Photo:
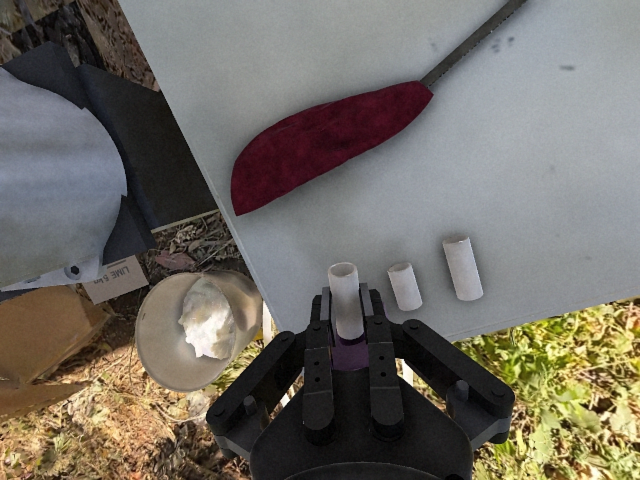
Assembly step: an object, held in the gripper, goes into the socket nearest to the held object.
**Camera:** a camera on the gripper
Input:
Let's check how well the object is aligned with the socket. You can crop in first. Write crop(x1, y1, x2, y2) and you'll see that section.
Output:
crop(290, 240, 430, 380)
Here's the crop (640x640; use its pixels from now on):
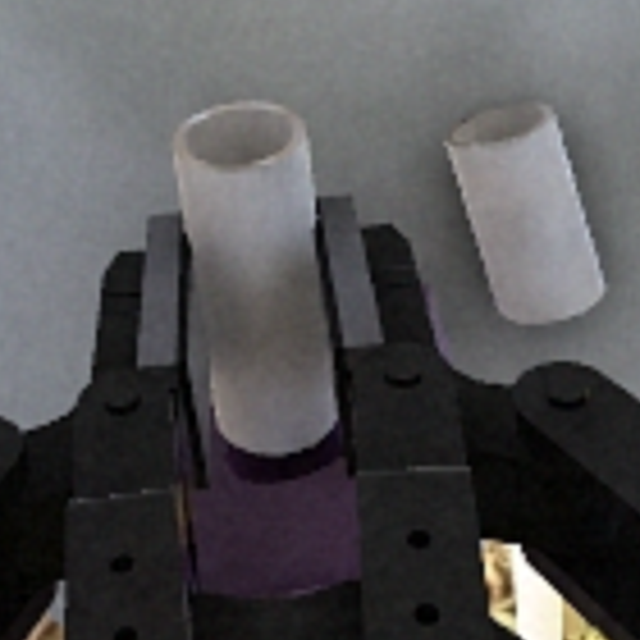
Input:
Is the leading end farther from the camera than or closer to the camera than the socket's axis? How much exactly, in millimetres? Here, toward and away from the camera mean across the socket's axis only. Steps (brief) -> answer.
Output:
Leading end at [276, 410], socket at [291, 440]
Gap along the axis ≈ 6.5 mm
Pushed straight in, it lands at [289, 446]
Its miss has a component of 5.1 px closer to the camera
Scale that way ≈ 3.27 px/mm
Offset = 5.1 / 3.27 = 1.6 mm
So: closer, 1.6 mm
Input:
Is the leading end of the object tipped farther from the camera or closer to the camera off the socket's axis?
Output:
farther
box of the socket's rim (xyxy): [224, 400, 359, 483]
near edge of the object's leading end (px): [288, 453]
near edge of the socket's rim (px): [304, 476]
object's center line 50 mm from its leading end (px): [238, 135]
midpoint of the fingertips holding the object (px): [259, 281]
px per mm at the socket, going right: 6.3
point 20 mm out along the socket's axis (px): [253, 328]
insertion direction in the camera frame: [0.32, 0.93, 0.19]
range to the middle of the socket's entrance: 23.4 cm
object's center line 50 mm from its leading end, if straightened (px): [176, 119]
